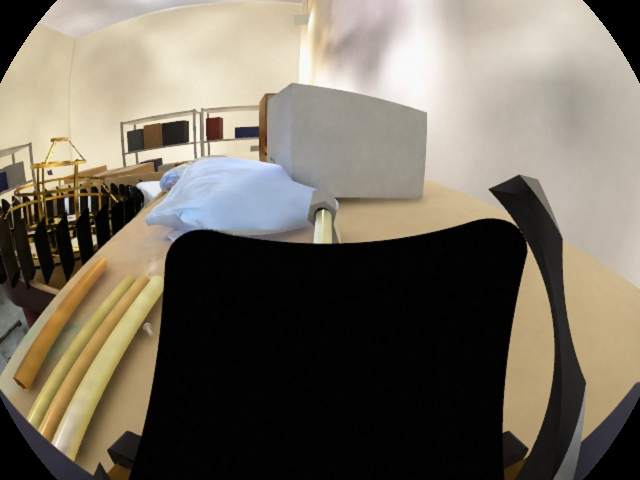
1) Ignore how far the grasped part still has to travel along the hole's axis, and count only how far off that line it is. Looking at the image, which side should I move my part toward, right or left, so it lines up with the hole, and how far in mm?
Left, 2 mm

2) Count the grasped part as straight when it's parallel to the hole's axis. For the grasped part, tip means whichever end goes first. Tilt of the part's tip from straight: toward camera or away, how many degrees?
Toward, 9°

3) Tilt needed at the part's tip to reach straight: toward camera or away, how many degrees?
Away, 9°
